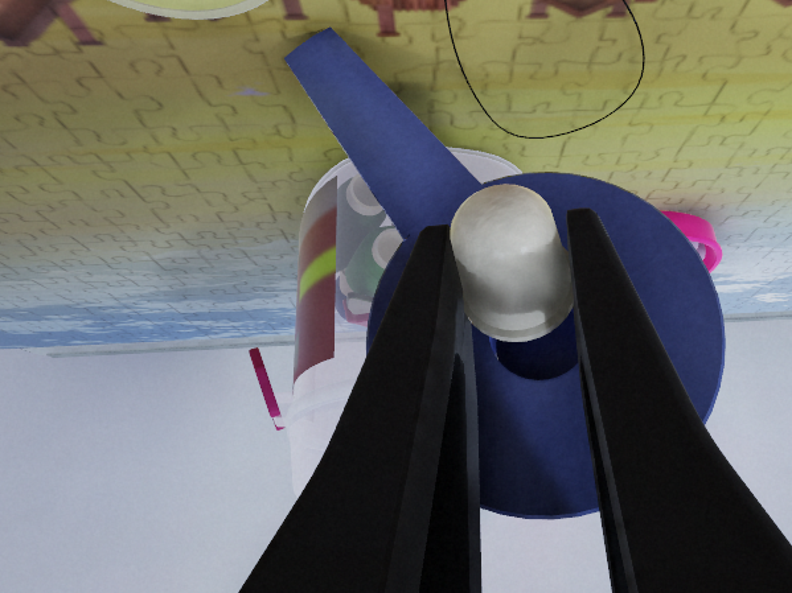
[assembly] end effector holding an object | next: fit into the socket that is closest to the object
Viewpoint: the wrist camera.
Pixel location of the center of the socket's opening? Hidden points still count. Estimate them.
(538, 330)

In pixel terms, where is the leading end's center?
(518, 286)

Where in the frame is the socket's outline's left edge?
(489, 340)

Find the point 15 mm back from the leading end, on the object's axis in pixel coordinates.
(500, 228)

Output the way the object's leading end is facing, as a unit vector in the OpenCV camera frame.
[0.17, 0.41, 0.90]

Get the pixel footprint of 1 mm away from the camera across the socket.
5.8

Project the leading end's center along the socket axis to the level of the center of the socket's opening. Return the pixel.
(529, 332)

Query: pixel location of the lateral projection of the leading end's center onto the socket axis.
(529, 284)

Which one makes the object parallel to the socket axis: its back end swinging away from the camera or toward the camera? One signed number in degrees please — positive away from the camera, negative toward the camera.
-7

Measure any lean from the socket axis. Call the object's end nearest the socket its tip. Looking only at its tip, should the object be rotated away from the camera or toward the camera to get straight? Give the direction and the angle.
Away from the camera, 7°

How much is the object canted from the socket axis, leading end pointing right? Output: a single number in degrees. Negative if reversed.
1
